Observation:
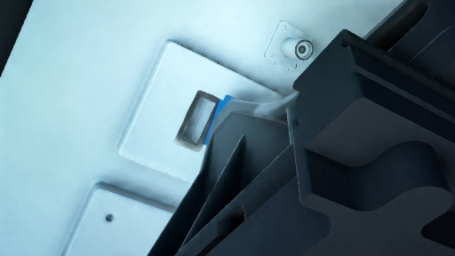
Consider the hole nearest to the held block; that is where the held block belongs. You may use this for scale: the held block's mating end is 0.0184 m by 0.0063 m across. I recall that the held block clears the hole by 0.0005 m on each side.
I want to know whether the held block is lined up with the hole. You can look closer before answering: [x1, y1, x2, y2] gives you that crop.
[170, 60, 270, 160]
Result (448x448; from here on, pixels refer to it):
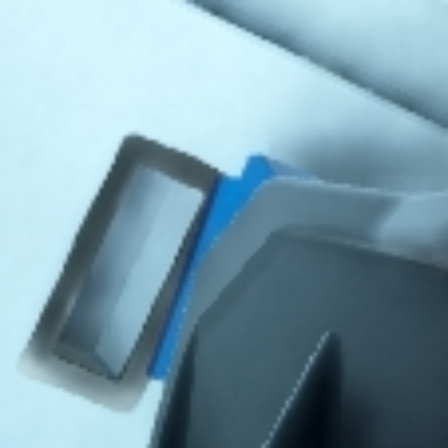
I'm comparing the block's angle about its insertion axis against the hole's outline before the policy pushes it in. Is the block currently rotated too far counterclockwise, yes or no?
Yes.
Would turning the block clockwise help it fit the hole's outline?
Yes.
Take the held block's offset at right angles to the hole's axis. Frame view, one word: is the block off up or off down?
up
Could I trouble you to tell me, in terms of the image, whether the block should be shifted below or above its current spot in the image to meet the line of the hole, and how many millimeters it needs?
Below, 1 mm
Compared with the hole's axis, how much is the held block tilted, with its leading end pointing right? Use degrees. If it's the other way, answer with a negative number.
-5
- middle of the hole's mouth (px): [129, 274]
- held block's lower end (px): [211, 288]
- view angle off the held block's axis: 21°
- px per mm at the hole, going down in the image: 10.6
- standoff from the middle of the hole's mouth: 1.2 cm
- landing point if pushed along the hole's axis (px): [174, 259]
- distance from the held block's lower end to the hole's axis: 0.5 cm
